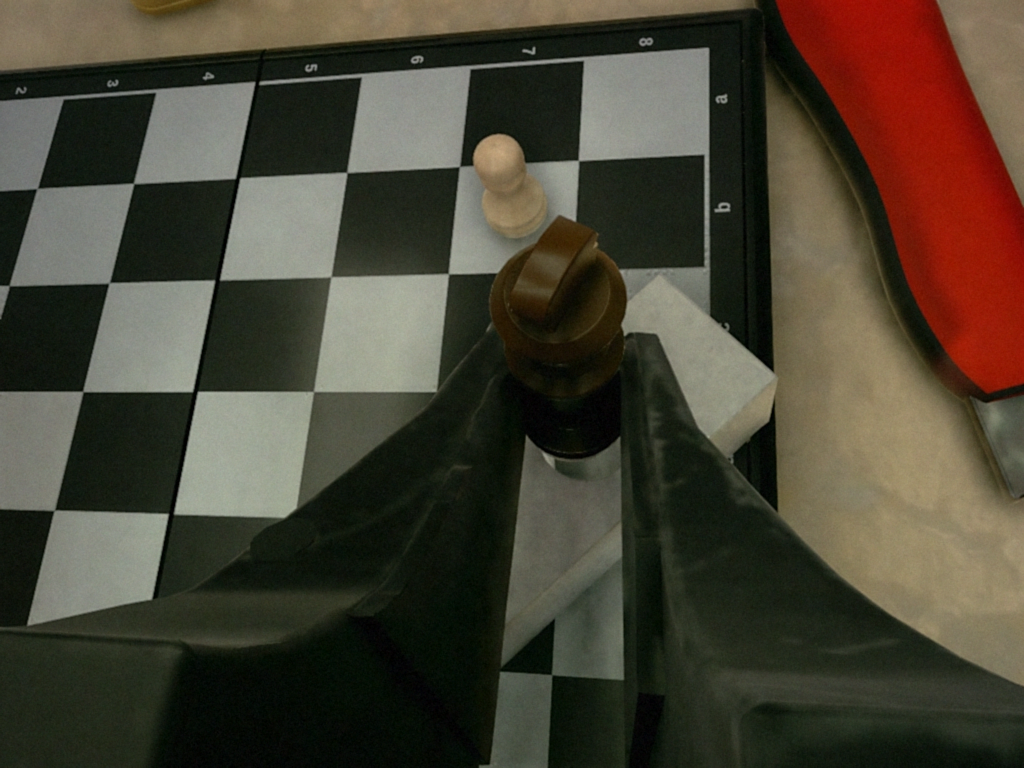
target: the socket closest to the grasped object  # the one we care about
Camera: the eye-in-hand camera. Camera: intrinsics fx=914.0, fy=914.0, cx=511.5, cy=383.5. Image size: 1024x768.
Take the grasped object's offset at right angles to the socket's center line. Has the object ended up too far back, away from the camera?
No

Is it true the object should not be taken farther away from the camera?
No

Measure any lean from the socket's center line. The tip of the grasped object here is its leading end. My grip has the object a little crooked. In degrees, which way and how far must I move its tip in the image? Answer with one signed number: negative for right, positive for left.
-4.6°

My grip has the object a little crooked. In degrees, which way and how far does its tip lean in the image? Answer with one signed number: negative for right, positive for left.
4.6°
